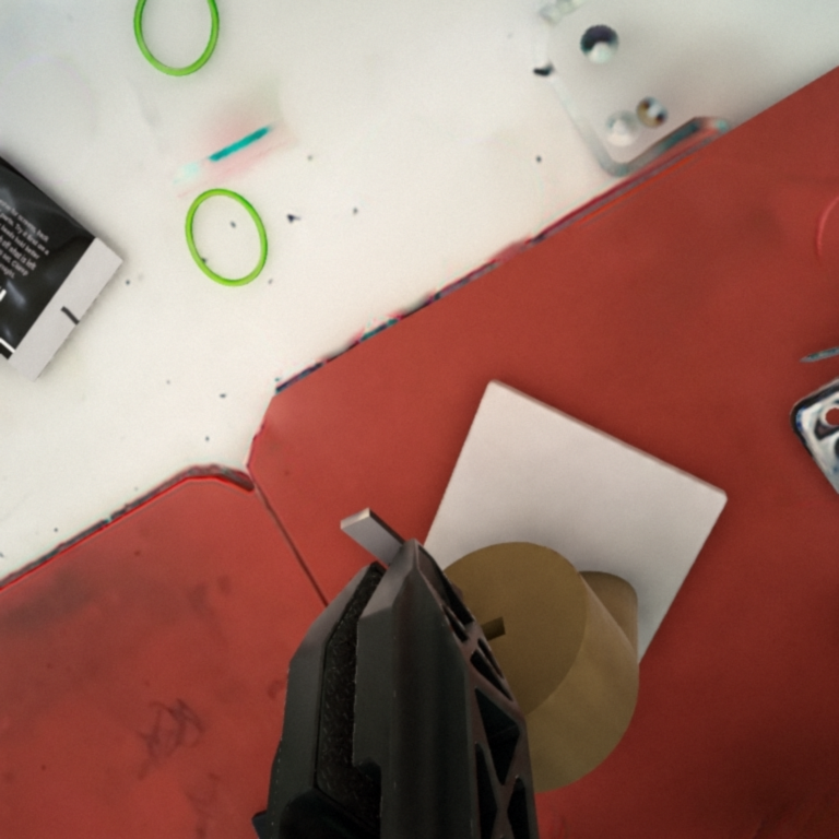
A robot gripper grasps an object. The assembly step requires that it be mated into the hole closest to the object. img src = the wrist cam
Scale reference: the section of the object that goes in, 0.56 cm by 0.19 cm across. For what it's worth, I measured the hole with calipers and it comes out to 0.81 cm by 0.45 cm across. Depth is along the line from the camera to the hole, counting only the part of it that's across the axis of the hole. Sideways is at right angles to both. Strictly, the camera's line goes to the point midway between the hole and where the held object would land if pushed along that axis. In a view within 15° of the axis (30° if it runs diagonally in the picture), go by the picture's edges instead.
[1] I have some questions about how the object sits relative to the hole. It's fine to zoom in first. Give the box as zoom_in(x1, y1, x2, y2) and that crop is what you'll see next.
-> zoom_in(270, 510, 510, 750)
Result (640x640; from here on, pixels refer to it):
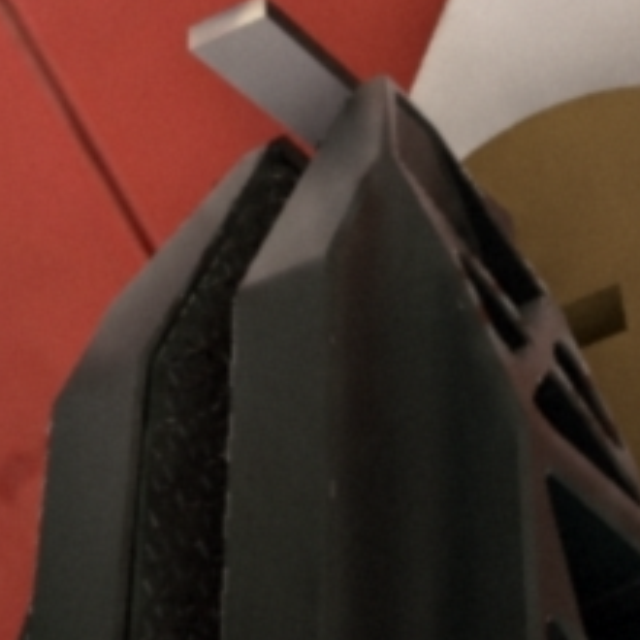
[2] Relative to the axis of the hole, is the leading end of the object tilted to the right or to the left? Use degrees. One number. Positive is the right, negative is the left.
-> 5
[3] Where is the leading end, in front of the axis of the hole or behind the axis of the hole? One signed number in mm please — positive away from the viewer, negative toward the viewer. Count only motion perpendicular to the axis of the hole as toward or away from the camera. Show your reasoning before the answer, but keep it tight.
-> Leading end at (487, 238), hole at (576, 325)
Gap along the axis ≈ 13.7 mm
Pushed straight in, it lands at (574, 332)
Its miss has a component of 3.5 px toward the viewer
Scale that way ≈ 10.04 px/mm
Offset = 3.5 / 10.04 = 0.3 mm
Final answer: -0.3
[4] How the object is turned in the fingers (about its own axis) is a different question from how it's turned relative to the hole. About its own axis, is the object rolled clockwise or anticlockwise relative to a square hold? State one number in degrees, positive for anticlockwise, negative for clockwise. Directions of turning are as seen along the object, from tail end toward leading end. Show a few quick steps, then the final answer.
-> Across its leading end, its midline runs from (461, 251) to (513, 226)
Square in the fingers, that would run from (461, 251) to (513, 225)
So it's rolled about 2° clockwise
Final answer: -2
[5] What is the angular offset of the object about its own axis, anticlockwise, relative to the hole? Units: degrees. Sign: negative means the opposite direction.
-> -1
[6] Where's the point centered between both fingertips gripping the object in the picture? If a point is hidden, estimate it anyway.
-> (352, 118)
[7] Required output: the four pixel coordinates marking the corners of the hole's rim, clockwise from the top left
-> (526, 320), (619, 282), (627, 330), (532, 368)
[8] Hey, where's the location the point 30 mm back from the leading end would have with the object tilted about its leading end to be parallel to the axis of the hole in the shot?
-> (267, 2)
